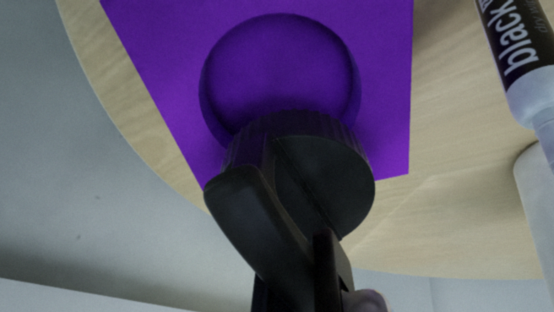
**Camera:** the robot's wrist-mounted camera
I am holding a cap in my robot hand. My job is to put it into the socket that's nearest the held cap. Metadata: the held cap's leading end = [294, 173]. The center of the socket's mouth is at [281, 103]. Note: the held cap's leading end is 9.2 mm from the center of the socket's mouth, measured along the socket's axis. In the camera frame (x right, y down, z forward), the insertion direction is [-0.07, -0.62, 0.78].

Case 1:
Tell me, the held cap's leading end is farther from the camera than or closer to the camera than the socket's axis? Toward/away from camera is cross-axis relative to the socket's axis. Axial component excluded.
farther

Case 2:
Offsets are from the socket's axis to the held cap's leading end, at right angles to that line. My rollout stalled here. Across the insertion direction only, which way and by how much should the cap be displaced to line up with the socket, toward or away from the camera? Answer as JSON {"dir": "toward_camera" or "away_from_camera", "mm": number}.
{"dir": "toward_camera", "mm": 32.2}

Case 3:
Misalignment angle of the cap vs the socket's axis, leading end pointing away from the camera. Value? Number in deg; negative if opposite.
-1

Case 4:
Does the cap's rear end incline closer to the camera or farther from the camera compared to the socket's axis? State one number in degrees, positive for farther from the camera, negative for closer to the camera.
1

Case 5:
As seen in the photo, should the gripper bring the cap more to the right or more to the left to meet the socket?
It should bring it more to the left.

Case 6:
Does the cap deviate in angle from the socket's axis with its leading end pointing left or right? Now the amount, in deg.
1 degree right

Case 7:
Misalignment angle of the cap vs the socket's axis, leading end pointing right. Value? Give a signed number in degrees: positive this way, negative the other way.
1

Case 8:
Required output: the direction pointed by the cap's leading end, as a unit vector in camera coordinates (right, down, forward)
[-0.05, -0.64, 0.77]

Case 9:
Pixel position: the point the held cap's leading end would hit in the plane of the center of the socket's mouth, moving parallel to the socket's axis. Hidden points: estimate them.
[293, 162]

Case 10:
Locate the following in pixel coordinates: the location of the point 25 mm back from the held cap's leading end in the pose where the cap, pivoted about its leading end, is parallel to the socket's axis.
[298, 208]
